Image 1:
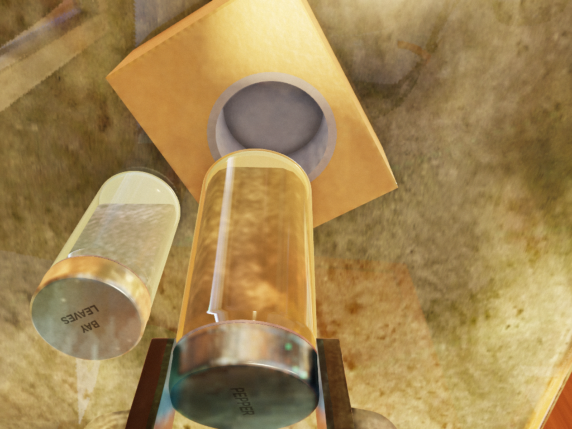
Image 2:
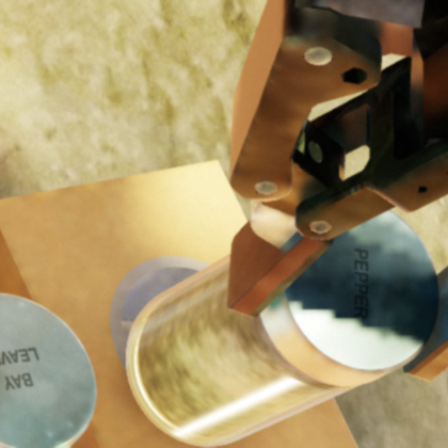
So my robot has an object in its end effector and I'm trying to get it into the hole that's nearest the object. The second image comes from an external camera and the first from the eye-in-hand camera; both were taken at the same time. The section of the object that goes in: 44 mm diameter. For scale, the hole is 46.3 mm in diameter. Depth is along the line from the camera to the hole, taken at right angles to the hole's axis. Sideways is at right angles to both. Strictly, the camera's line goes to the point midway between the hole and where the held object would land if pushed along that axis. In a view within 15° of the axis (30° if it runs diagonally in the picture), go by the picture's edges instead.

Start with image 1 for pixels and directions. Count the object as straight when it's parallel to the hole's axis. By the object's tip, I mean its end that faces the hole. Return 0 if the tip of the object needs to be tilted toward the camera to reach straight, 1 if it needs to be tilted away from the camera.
1
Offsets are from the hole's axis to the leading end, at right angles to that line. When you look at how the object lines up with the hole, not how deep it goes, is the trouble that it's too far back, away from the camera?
Yes
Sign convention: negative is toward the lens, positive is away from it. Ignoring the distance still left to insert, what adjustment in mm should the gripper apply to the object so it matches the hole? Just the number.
-17.8
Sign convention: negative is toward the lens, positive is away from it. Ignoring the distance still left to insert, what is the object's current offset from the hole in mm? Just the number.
17.8
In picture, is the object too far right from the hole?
No
